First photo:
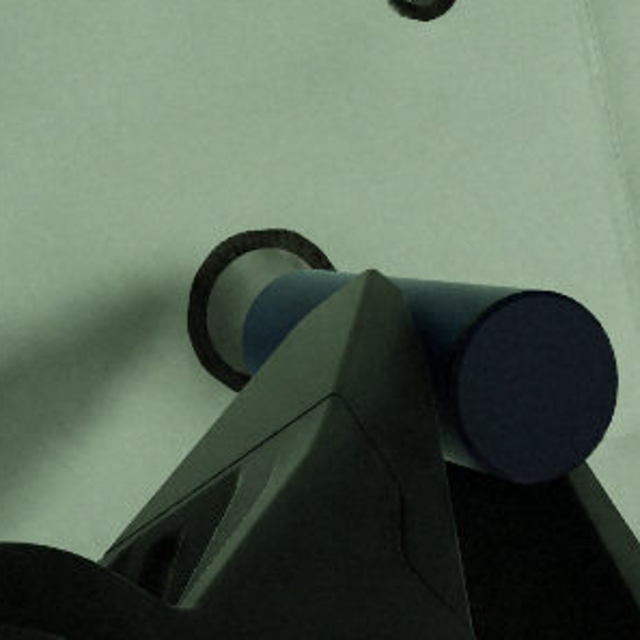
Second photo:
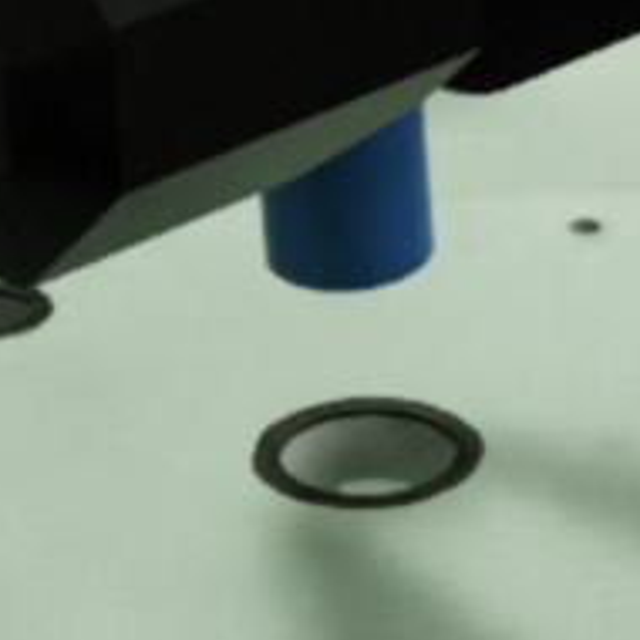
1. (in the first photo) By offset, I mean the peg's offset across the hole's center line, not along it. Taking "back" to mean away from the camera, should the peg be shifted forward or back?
back

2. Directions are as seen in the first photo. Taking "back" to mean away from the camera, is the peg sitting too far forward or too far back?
too far forward

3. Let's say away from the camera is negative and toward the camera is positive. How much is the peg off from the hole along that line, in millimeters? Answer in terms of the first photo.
+4 mm

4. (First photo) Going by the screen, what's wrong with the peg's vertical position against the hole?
It's low

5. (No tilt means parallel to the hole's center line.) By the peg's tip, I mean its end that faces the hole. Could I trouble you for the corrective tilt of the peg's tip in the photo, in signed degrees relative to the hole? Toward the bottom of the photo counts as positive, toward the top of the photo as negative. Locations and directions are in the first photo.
-3°
